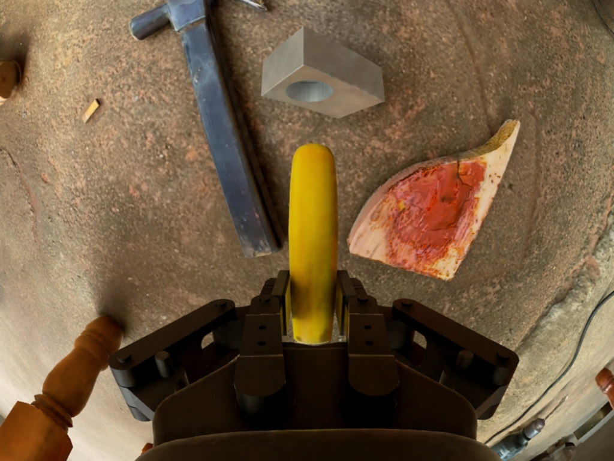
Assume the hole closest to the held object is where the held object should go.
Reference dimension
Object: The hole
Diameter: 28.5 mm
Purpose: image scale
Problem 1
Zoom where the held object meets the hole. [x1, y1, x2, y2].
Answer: [150, 0, 480, 330]
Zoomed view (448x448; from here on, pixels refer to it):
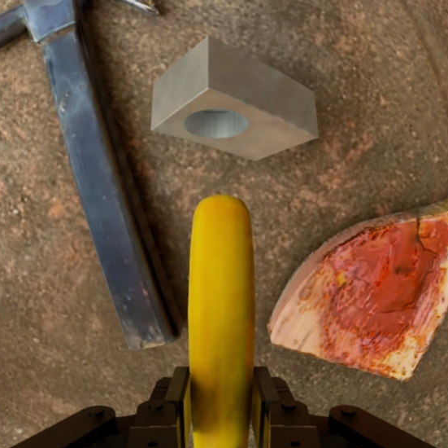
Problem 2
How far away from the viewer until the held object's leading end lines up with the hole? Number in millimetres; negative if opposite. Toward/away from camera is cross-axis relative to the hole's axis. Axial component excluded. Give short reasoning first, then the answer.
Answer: Leading end at (222, 200), hole at (216, 124)
Gap along the axis ≈ 32.6 mm
Pushed straight in, it lands at (221, 135)
Its miss has a component of 10.6 px away from the viewer
Scale that way ≈ 0.97 px/mm
Offset = 10.6 / 0.97 = 10.9 mm
So: -10.9
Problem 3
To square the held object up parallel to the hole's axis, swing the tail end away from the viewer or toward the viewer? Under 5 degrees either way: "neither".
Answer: Away
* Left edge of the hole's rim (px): (183, 125)
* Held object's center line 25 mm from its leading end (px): (222, 253)
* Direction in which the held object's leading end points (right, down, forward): [0.01, -0.99, 0.14]
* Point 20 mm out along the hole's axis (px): (216, 165)
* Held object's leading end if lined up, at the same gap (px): (216, 193)
